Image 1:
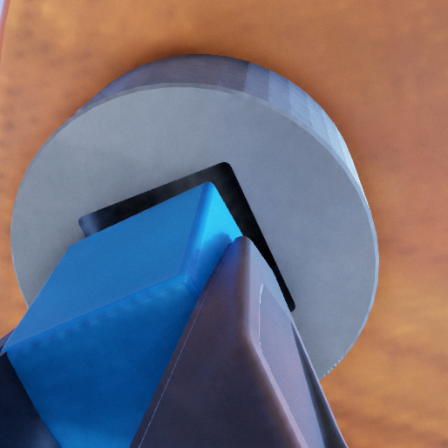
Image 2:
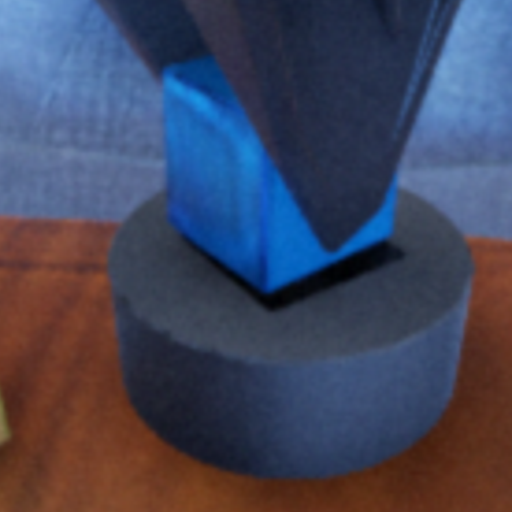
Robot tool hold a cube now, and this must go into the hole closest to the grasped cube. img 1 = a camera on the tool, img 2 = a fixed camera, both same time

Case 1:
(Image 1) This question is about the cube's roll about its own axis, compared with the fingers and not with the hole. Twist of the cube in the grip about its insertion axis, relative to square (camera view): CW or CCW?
CCW
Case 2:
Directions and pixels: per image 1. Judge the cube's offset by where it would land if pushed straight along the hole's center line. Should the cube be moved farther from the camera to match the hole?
No
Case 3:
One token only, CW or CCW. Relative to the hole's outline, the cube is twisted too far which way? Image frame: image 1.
CCW
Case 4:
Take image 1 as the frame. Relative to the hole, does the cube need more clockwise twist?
Yes.
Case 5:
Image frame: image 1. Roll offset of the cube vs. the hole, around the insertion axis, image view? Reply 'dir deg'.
ccw 4
